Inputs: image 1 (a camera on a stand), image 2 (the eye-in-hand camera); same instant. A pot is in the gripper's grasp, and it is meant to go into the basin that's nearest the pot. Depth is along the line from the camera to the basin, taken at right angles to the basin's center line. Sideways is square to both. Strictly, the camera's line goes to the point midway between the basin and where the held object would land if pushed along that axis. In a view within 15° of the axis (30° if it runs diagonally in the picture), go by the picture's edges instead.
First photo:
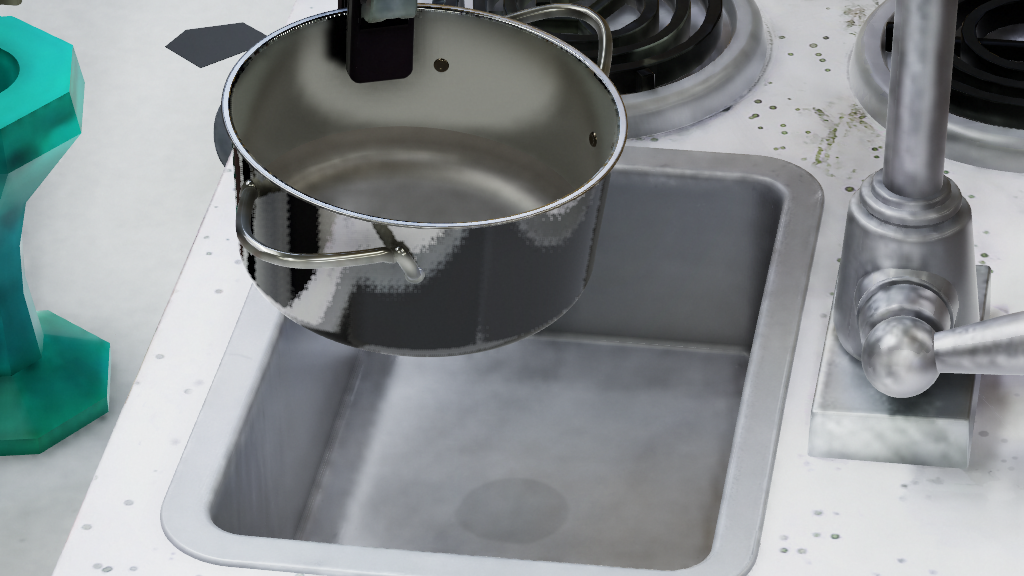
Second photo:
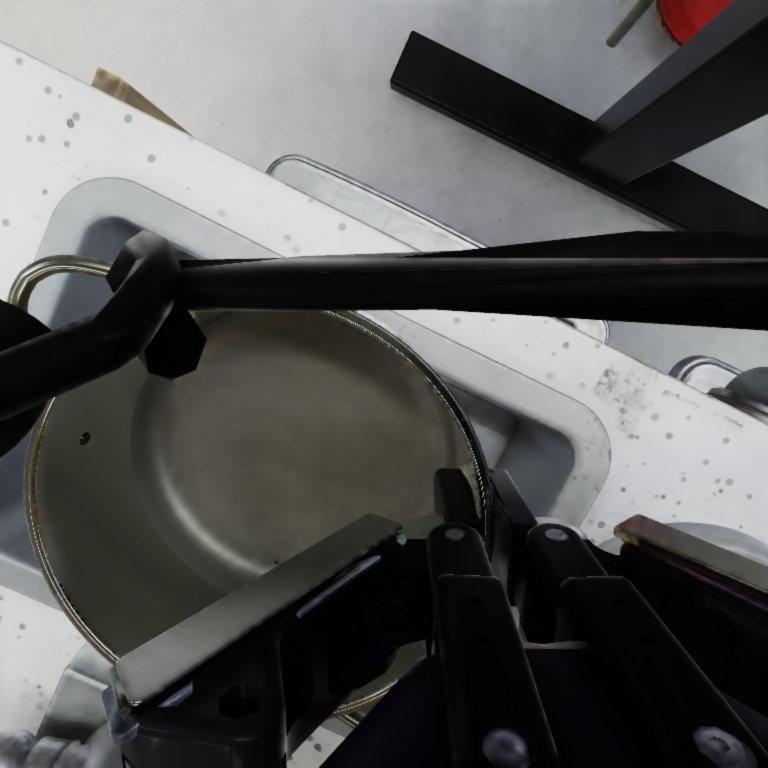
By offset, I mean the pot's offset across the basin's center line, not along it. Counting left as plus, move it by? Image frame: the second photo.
2 mm
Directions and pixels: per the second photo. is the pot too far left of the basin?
no
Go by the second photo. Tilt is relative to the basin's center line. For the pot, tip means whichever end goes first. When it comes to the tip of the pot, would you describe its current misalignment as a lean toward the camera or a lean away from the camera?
Toward
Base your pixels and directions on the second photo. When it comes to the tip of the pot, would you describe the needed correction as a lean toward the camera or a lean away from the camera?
Away
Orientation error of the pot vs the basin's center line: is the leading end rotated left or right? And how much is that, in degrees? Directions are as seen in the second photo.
0 degrees
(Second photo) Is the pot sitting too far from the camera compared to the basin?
No
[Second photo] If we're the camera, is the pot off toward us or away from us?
toward us
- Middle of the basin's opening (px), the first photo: (511, 343)
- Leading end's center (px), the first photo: (414, 264)
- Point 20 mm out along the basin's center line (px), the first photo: (509, 293)
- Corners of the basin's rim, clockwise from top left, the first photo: (342, 147), (790, 177), (709, 574), (195, 531)
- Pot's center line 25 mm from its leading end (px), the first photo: (418, 202)
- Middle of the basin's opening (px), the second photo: (269, 493)
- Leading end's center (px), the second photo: (301, 449)
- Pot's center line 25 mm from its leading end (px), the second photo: (285, 475)
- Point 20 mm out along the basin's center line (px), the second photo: (257, 510)
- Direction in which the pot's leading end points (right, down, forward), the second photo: [0.08, -0.24, 0.97]
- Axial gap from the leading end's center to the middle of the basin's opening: 25 mm
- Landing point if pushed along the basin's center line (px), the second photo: (311, 432)
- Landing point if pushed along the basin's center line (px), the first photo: (417, 327)
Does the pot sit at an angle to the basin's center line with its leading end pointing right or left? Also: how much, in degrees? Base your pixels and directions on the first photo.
5 degrees left
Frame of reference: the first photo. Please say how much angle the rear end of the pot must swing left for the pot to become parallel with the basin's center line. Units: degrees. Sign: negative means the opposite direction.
5
